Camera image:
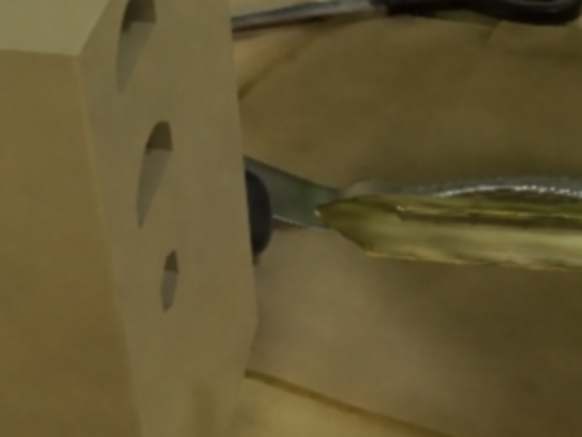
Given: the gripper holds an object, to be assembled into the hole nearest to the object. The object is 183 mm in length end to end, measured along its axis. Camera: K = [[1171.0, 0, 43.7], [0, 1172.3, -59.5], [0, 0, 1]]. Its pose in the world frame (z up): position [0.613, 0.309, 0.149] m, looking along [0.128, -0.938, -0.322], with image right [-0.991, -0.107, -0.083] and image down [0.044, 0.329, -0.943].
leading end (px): [315, 210]
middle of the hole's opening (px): [153, 163]
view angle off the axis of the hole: 74.0°
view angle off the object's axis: 79.7°
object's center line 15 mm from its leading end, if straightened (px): [449, 228]
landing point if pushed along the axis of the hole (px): [153, 189]
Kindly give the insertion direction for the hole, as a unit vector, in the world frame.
[0.96, -0.27, 0.00]
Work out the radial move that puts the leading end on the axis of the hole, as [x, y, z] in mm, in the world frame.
[-0.1, -0.4, 3.5]
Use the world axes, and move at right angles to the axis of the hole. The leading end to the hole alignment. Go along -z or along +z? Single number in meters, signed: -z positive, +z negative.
-0.003
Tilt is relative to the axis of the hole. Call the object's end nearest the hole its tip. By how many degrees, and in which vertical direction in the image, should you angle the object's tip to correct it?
1.9° up
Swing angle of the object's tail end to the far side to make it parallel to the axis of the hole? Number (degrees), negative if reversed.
2.0
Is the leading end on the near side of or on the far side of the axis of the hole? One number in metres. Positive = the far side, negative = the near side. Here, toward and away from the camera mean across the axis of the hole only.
0.002
